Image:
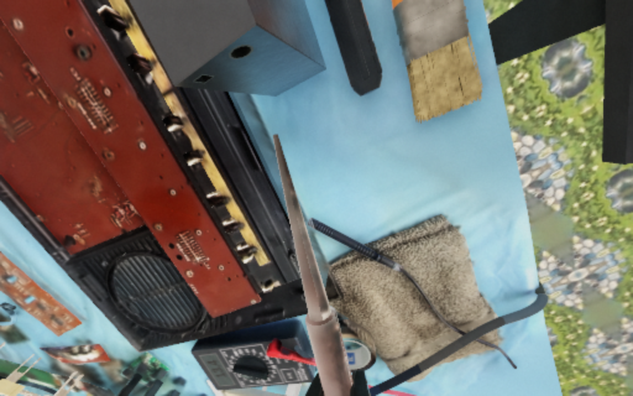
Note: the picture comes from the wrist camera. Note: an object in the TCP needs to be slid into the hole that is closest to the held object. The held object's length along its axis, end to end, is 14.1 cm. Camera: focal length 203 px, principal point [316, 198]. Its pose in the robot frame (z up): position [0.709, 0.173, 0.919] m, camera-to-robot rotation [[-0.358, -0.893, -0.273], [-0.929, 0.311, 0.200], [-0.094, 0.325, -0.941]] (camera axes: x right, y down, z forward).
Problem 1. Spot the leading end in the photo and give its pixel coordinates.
[275, 134]
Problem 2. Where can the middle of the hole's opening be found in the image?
[241, 52]
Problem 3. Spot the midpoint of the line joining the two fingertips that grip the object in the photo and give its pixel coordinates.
[343, 382]
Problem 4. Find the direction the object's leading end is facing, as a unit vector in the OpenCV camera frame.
[-0.23, -0.97, -0.08]
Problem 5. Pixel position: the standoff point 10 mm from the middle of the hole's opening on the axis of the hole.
[254, 83]
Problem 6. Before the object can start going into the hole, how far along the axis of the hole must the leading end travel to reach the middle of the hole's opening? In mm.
28.2 mm
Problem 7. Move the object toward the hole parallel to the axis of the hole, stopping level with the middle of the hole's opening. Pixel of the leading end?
[239, 49]
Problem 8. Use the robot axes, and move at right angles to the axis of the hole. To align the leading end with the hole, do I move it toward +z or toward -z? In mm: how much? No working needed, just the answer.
-z, 1.8 mm
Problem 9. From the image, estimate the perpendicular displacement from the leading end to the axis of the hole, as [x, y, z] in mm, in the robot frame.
[0.0, 0.3, -1.8]
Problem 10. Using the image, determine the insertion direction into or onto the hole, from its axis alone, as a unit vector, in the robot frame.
[1.00, 0.00, 0.00]
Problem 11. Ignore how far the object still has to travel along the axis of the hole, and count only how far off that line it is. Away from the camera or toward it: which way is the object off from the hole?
toward
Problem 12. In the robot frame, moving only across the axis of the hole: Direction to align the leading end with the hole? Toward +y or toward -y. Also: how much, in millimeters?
+y, 0.3 mm
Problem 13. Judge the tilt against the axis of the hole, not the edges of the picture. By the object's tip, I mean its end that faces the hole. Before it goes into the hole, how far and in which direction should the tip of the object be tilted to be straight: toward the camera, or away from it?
10.4° toward the camera
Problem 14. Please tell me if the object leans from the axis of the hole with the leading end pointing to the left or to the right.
Right
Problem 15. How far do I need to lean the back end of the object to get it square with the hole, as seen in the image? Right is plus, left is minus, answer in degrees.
9.0°
